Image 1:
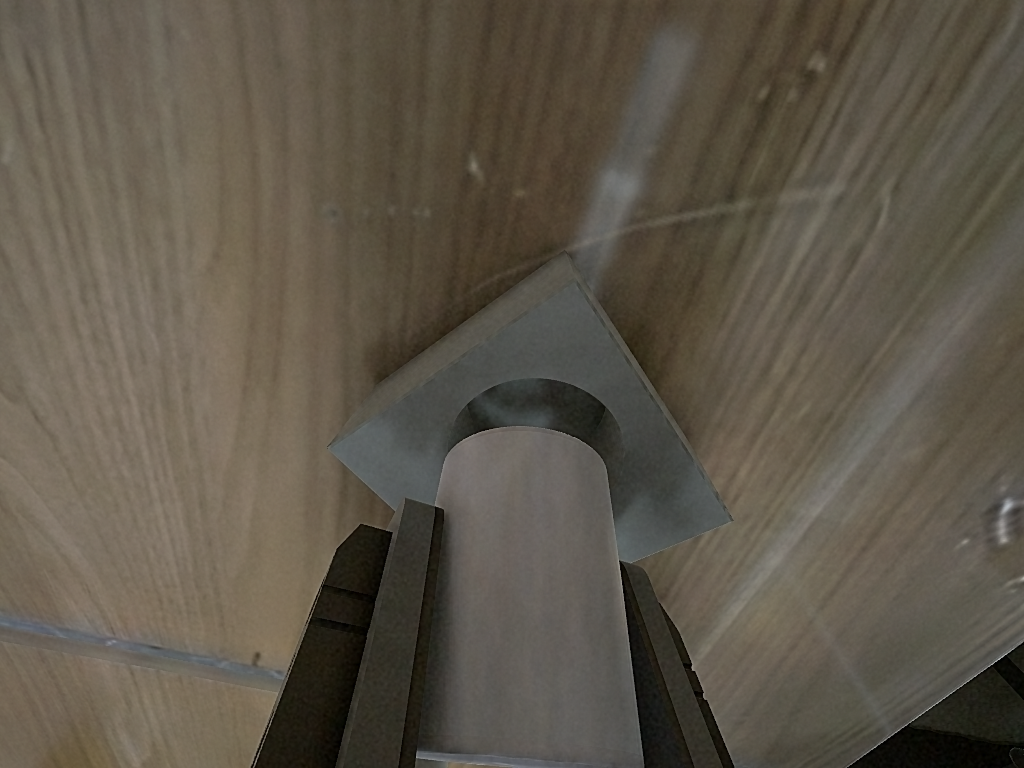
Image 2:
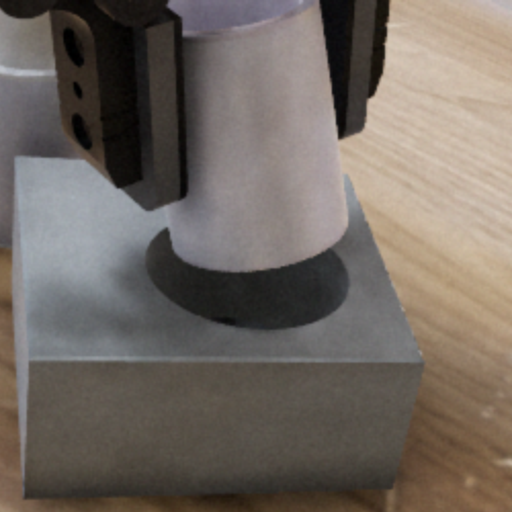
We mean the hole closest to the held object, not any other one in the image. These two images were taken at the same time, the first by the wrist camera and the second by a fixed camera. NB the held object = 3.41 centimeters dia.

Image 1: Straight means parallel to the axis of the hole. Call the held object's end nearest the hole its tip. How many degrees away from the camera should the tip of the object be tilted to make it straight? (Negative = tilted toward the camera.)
18°
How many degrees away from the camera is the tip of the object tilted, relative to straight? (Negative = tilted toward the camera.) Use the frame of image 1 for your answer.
-18°
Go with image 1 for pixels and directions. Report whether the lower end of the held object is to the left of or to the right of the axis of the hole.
Left
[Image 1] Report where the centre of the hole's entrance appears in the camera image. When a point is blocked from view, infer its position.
[534, 457]
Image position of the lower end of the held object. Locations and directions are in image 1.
[524, 476]
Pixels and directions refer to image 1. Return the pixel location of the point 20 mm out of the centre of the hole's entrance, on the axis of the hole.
[533, 524]
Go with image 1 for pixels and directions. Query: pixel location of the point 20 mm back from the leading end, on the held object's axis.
[520, 576]
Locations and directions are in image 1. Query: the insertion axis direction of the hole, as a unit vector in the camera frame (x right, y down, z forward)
[0.06, -0.45, 0.89]
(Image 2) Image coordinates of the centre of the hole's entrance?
[248, 268]
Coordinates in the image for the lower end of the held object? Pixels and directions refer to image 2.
[261, 233]
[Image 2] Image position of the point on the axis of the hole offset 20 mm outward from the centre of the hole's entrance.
[262, 179]
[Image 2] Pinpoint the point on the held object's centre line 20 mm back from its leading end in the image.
[244, 134]
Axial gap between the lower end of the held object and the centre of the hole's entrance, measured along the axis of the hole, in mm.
7 mm
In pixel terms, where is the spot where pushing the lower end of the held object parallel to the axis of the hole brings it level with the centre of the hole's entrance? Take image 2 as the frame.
[256, 264]
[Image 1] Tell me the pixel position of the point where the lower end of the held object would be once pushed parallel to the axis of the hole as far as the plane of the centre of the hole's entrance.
[525, 455]
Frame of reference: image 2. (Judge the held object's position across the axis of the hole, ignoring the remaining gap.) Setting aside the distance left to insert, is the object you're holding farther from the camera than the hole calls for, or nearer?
Farther
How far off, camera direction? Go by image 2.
2 mm too far from the camera.
